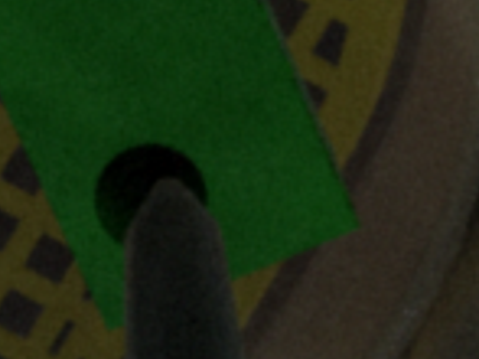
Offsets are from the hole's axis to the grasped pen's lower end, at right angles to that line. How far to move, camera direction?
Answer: 3.3 mm away from the camera.
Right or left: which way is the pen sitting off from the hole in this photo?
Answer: right
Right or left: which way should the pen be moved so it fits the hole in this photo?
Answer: left
